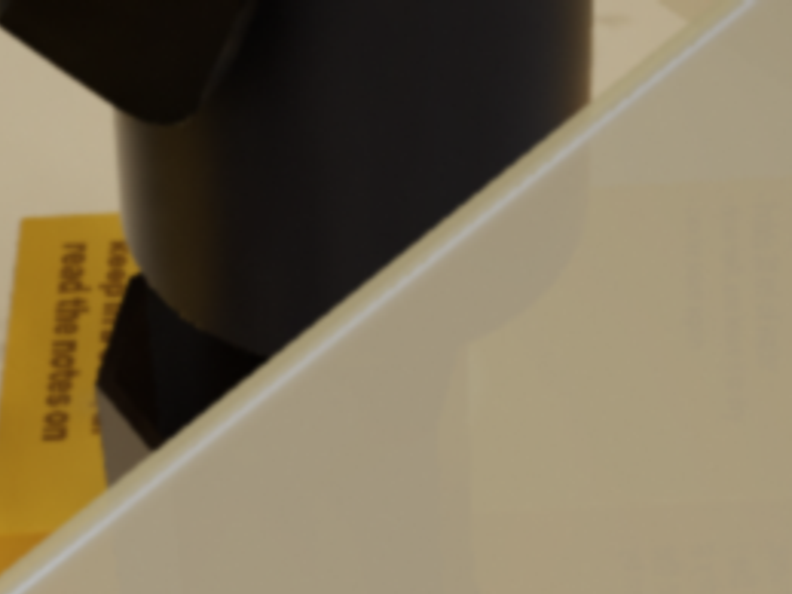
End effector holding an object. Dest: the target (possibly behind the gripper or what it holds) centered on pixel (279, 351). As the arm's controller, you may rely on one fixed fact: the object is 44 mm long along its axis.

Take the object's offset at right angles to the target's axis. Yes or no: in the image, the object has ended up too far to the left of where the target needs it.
No
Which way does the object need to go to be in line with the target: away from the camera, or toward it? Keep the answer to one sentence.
It needs to go away from the camera.
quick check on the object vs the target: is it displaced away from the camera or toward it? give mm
toward the camera, 3 mm
